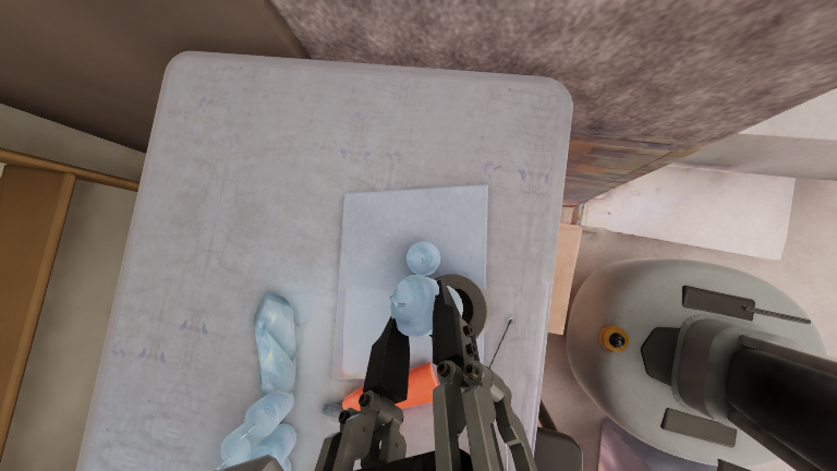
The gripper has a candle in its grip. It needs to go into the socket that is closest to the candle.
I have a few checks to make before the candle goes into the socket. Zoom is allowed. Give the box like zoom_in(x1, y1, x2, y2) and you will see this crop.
zoom_in(360, 230, 520, 390)
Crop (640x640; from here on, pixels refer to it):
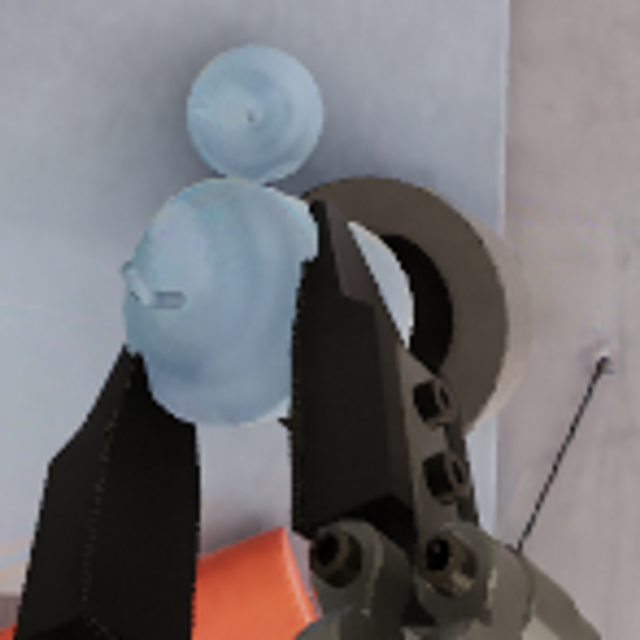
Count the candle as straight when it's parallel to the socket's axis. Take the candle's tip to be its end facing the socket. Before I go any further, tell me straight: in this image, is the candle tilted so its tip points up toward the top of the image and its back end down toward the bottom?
No
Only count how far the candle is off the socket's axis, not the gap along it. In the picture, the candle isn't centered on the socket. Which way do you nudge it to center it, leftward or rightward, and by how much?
Leftward, 2.7 mm
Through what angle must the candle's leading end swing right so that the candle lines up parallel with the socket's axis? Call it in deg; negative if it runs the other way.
-11
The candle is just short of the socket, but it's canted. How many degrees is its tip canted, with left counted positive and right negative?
-11°
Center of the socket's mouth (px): (365, 315)
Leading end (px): (333, 311)
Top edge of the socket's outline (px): (362, 226)
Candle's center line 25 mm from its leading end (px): (265, 303)
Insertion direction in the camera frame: [0.38, 0.26, 0.89]
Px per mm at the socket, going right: 4.4
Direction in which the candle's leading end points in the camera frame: [0.54, 0.29, 0.79]
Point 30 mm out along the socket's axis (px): (324, 316)
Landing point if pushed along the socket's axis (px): (377, 310)
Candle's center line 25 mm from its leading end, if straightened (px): (290, 311)
